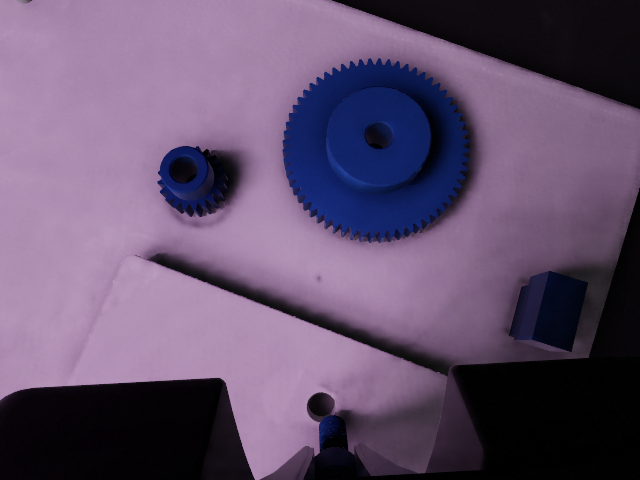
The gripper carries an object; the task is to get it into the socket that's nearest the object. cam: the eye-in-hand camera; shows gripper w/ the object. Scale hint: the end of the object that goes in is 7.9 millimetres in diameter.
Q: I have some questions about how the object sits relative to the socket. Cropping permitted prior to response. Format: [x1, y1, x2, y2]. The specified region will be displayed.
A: [280, 360, 400, 480]
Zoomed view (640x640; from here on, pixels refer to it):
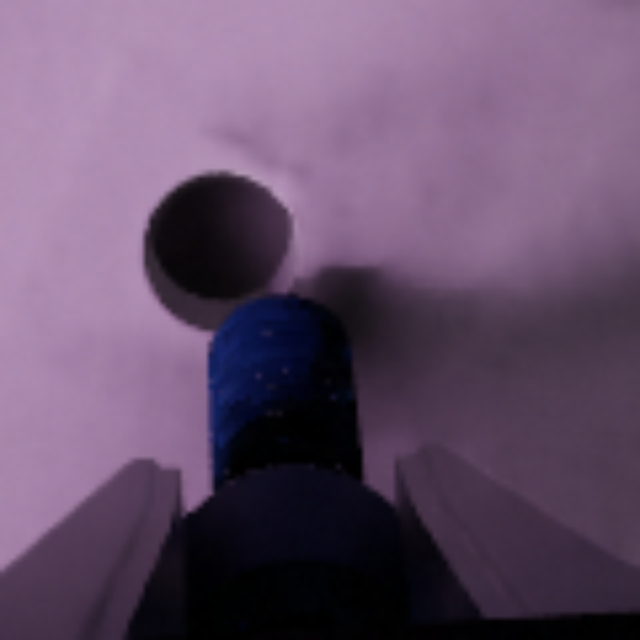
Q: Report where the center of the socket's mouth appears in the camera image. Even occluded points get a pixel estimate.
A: (221, 251)
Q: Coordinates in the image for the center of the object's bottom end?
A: (279, 353)
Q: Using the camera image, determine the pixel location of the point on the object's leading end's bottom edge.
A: (278, 418)
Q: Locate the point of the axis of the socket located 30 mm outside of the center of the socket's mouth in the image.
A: (224, 320)
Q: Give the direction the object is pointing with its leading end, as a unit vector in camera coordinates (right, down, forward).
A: [-0.01, -0.24, 0.97]
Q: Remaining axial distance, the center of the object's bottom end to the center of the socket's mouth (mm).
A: Unclear when looking along the axis: about 0 to 11 mm. A side view would help.
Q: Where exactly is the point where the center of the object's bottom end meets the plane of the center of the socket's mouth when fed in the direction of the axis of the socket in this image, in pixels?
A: (277, 340)
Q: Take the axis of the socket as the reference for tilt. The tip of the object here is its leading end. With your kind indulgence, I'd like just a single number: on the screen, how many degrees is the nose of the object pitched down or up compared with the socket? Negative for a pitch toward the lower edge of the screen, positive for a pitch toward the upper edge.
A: +23°
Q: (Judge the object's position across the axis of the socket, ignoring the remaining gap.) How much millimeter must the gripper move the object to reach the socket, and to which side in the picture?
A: 3 mm to the left
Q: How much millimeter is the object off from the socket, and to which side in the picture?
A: 3 mm to the right
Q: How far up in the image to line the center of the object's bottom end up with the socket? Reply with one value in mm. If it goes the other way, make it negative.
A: 5
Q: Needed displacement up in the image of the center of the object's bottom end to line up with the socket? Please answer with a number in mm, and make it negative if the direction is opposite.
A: 5
